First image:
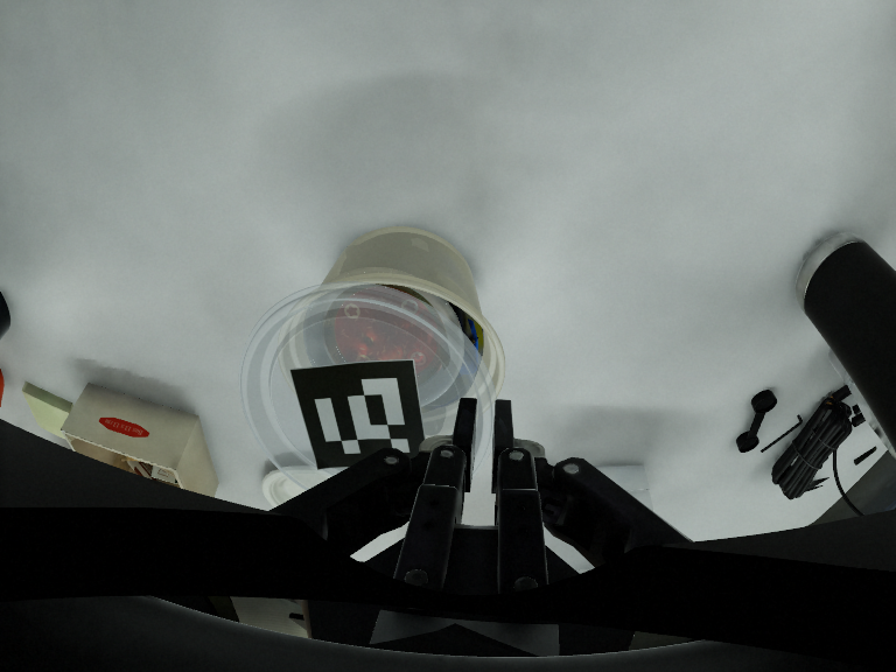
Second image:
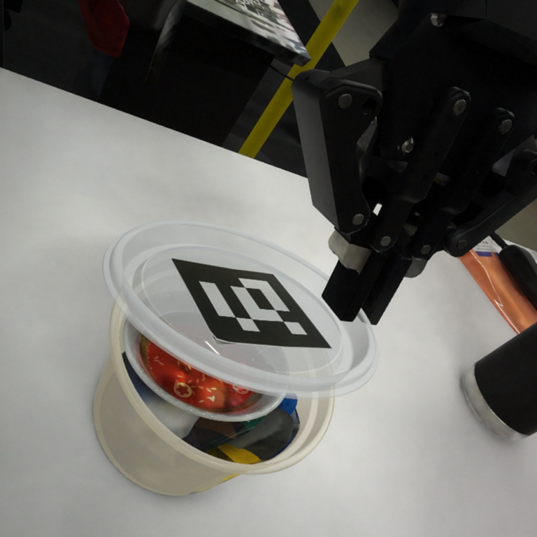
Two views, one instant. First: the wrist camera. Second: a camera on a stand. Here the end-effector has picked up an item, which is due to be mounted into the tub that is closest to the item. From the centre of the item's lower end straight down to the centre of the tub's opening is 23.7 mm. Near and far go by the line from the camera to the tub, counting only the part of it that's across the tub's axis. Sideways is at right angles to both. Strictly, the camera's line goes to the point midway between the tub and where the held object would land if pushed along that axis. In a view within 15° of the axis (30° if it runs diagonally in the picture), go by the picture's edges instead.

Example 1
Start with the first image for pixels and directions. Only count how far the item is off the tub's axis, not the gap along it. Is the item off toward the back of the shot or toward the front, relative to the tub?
Toward the front
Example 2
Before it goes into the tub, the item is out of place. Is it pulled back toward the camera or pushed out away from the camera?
Pulled back
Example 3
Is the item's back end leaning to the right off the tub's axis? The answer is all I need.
No
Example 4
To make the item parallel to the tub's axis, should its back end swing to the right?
Yes
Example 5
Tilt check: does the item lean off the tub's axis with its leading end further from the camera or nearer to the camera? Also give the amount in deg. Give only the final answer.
18° further
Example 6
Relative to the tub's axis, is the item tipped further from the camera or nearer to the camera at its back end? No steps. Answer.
Nearer
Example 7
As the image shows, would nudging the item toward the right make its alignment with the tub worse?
No
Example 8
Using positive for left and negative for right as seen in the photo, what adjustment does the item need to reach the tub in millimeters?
-9.0 mm
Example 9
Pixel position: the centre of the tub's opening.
(388, 374)
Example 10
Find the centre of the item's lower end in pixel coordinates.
(363, 406)
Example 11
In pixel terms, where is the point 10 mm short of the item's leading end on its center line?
(358, 418)
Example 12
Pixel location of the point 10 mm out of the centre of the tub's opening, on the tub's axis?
(386, 389)
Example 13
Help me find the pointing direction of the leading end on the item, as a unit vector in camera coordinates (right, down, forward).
[0.09, -0.39, 0.92]
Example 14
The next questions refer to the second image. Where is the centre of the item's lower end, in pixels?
(242, 307)
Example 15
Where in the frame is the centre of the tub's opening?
(235, 346)
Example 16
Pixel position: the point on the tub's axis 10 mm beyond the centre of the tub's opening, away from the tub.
(245, 334)
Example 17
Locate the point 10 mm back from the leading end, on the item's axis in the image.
(251, 288)
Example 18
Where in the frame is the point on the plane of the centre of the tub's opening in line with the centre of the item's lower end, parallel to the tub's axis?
(218, 336)
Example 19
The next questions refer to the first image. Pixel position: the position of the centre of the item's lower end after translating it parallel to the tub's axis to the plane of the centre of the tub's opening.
(371, 368)
